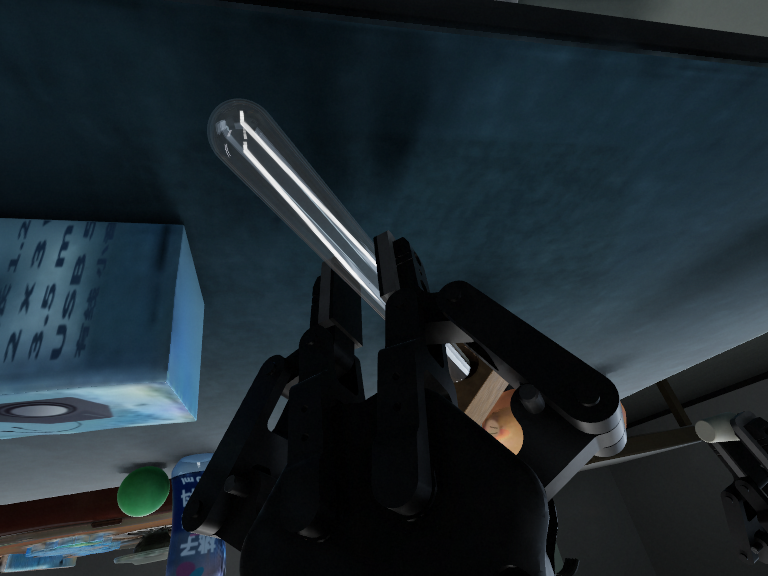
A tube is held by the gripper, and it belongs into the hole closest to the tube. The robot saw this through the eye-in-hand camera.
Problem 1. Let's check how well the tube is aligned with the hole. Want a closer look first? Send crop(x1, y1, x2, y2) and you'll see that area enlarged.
crop(410, 330, 520, 440)
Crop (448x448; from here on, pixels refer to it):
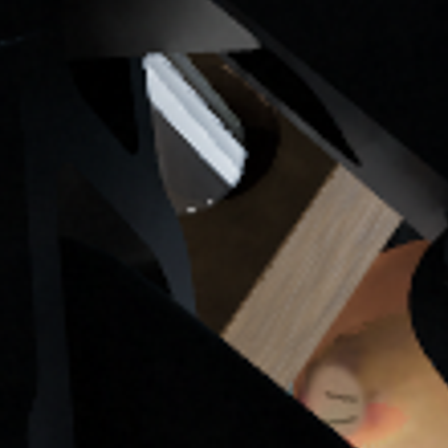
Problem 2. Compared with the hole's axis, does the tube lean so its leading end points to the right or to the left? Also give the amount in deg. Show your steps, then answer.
Leading end at (184, 154)
10 mm back along its center line: (163, 130)
If it were straight, that would be at (170, 137)
The difference has a component of 6.8 px to the left
At about 6.43 px/mm, that's 6.8 / 6.43 = 1.1 mm
Its tail end leans asin(1.1 / 10) = 6° that way, so its leading end points to the right
Answer: right, 6°
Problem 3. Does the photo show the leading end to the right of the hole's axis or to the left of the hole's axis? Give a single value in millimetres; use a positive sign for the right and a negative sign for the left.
-1.7
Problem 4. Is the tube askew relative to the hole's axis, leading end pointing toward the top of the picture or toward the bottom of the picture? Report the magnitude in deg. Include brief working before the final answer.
Leading end at (184, 154)
10 mm back along its center line: (163, 130)
If it were straight, that would be at (170, 137)
The difference has a component of 7.6 px toward the top of the picture
At about 6.35 px/mm, that's 7.6 / 6.35 = 1.2 mm
Its tail end leans asin(1.2 / 10) = 7° that way, so its leading end points toward the bottom of the picture
Answer: down, 7°
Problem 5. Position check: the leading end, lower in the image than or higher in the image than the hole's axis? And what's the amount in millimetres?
lower, 7.3 mm
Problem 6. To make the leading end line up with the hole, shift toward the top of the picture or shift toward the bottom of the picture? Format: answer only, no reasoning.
up
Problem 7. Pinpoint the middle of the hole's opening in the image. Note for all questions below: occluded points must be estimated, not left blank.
(209, 132)
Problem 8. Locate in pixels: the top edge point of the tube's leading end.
(182, 96)
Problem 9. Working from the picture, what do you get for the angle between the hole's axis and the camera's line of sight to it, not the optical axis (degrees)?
19°
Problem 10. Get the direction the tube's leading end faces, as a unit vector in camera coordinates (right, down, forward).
[0.46, 0.51, 0.73]
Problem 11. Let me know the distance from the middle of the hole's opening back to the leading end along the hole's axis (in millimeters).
14.2 mm
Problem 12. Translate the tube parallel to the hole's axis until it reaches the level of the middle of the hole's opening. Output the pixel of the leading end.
(203, 176)
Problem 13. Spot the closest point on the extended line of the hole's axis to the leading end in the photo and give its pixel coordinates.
(191, 108)
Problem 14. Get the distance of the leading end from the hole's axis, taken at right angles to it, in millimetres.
7.5 mm
